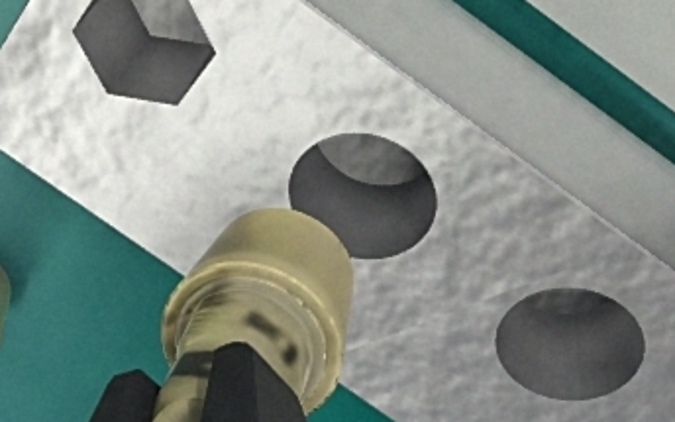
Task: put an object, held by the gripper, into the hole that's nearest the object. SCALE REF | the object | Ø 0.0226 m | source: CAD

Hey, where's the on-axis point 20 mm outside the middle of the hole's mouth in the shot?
x=344, y=268
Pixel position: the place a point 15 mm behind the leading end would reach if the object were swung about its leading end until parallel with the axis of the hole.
x=259, y=343
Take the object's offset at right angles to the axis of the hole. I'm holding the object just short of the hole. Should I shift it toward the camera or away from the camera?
I should shift it away from the camera.
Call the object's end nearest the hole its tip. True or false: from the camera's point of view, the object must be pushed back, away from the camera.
True
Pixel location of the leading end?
x=282, y=273
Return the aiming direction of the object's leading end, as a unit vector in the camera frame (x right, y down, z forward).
[0.24, -0.34, 0.91]
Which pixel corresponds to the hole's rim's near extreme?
x=380, y=135
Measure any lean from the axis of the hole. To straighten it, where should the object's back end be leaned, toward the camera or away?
It should be leaned away from the camera.
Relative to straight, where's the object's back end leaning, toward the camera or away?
It's leaning toward the camera.
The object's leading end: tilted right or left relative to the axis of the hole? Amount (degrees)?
Right, 3°
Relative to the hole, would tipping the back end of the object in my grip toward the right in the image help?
Yes
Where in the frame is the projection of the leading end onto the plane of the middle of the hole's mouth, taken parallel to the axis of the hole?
x=320, y=154
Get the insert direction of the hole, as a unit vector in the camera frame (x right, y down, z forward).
[0.23, -0.48, 0.85]
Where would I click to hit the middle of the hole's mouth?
x=361, y=198
